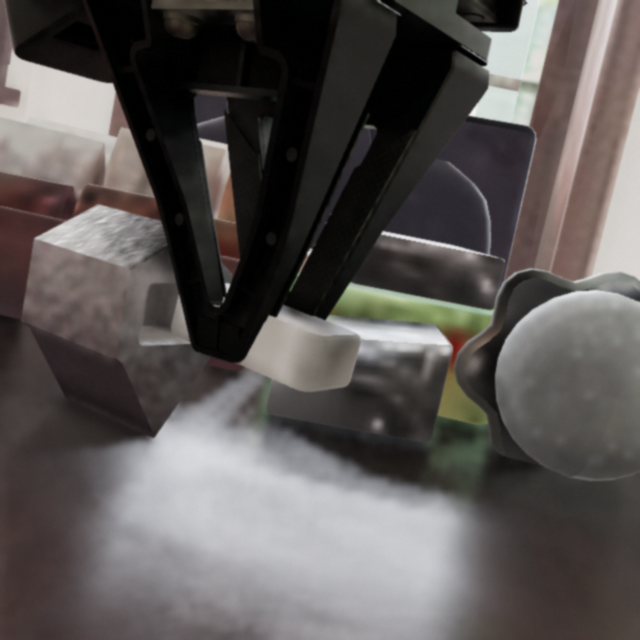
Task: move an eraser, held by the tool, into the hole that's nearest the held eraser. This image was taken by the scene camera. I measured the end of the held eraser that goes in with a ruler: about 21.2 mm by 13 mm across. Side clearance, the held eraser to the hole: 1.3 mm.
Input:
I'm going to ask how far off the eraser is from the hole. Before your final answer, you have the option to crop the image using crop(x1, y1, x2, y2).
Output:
crop(20, 170, 380, 530)
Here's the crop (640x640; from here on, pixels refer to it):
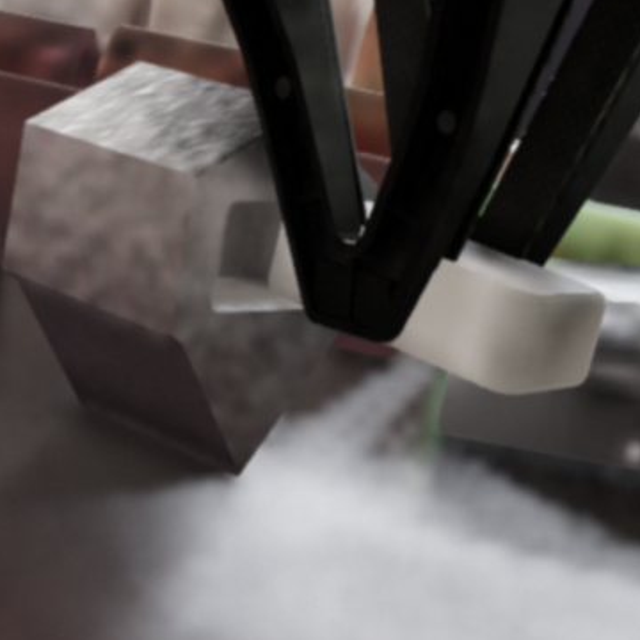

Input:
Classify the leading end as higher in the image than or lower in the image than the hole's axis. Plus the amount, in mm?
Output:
4 mm higher

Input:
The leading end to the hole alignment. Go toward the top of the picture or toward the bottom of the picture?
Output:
Down

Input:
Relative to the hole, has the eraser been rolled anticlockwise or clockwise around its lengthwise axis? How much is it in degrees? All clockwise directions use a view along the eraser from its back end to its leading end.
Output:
1° clockwise

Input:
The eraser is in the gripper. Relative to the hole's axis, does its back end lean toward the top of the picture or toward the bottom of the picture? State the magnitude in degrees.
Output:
3° down

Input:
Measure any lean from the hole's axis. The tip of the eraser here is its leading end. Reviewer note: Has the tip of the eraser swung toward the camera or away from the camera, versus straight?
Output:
The tip has swung 2° toward the camera.

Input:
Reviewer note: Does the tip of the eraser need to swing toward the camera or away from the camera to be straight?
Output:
The tip needs to swing 2° away from the camera.

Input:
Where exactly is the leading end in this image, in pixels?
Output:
x=316, y=241

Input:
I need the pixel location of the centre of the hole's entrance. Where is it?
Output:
x=280, y=256

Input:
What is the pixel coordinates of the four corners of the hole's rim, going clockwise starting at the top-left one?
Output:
x=228, y=199, x=347, y=204, x=327, y=308, x=208, y=313

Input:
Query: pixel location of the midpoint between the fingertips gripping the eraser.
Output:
x=401, y=307

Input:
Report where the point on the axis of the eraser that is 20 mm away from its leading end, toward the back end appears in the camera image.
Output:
x=427, y=288

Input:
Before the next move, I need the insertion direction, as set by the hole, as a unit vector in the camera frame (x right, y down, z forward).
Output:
[-0.81, -0.25, 0.54]

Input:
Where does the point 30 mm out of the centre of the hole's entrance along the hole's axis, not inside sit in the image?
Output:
x=446, y=313

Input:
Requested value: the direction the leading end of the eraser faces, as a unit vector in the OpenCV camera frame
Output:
[-0.80, -0.31, 0.51]

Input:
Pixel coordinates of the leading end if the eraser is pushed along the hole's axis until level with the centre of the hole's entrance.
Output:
x=286, y=231

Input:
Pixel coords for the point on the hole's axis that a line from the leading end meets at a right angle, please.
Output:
x=310, y=267
